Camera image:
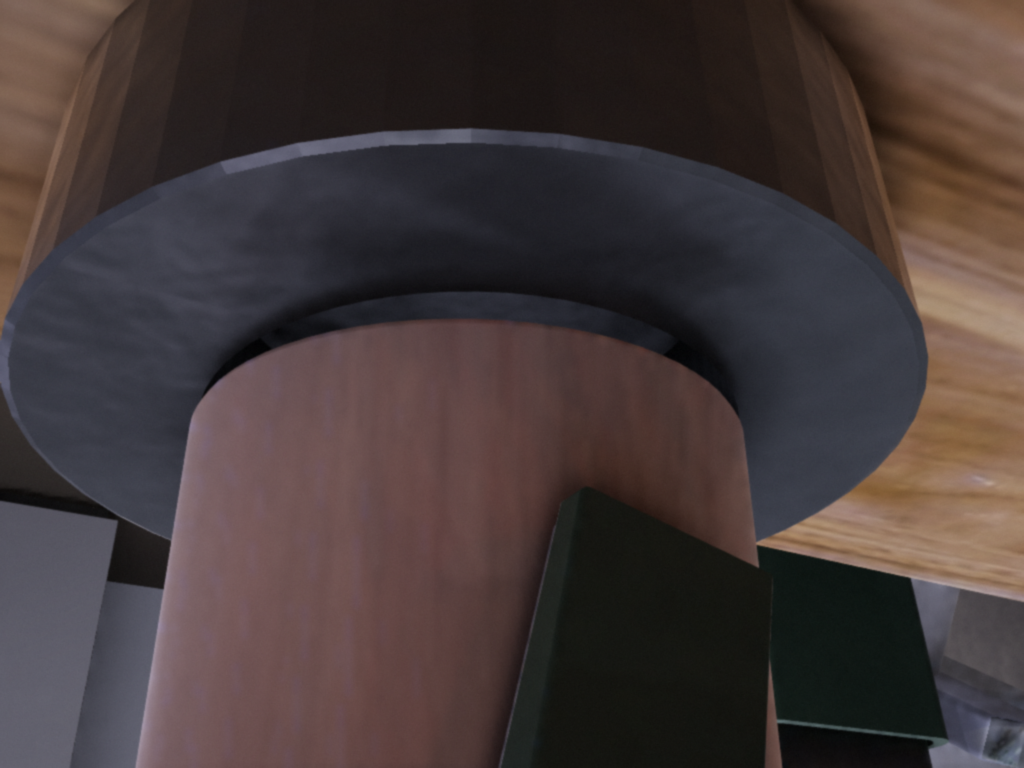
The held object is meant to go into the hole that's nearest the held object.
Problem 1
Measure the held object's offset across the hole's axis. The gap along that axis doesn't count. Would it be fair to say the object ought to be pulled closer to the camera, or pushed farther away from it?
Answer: pushed
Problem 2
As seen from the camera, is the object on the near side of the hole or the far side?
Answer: near
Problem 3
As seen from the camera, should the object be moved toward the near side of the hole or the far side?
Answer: far
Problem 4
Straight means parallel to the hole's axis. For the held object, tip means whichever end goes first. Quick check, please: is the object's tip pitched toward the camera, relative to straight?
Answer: Yes
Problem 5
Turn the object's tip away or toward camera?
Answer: away
